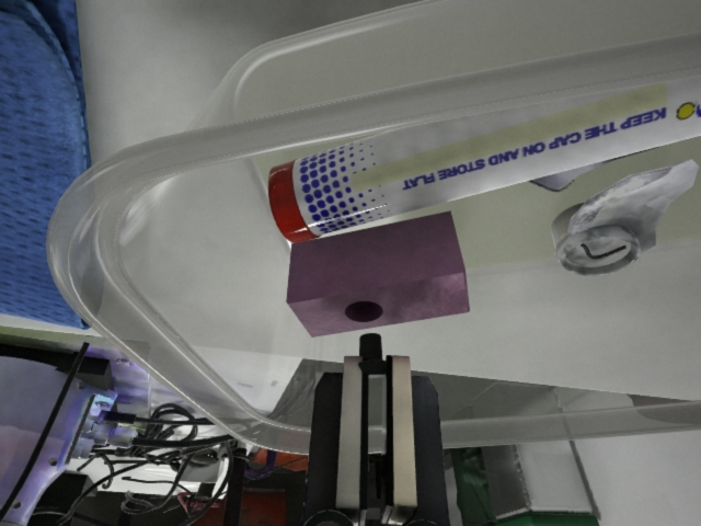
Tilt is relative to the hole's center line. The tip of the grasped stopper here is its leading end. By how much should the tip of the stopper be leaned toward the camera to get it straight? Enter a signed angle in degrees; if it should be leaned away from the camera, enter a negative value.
-16.6°
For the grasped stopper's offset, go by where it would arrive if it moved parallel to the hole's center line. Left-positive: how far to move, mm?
1.5 mm
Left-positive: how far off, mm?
-1.5 mm
